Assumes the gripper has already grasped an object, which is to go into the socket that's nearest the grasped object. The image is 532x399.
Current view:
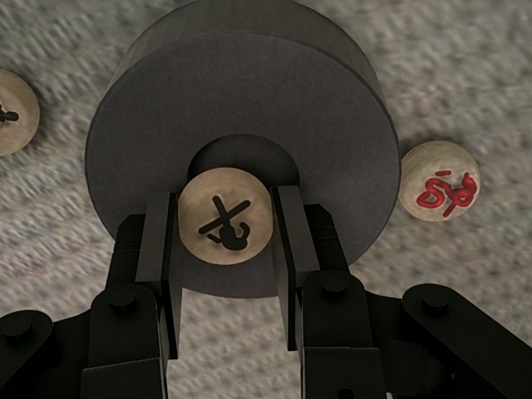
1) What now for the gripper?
Swing the object's rear end 4.8° to the left and 2.9° further from the camera, pivoting on its leading end. Shift the object 4 mm to the right and 4 mm nearer to the camera. Then guide it straight in.

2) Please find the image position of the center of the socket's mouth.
(243, 183)

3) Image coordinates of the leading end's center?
(224, 205)

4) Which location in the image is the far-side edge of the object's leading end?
(222, 242)

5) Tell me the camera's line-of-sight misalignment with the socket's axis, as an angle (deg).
32.8°

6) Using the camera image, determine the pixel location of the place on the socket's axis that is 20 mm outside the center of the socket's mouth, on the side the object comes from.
(240, 229)

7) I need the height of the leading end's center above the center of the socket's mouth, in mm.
4 mm

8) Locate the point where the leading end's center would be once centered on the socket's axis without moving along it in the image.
(242, 192)

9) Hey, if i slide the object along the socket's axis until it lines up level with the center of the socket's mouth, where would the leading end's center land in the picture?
(225, 196)
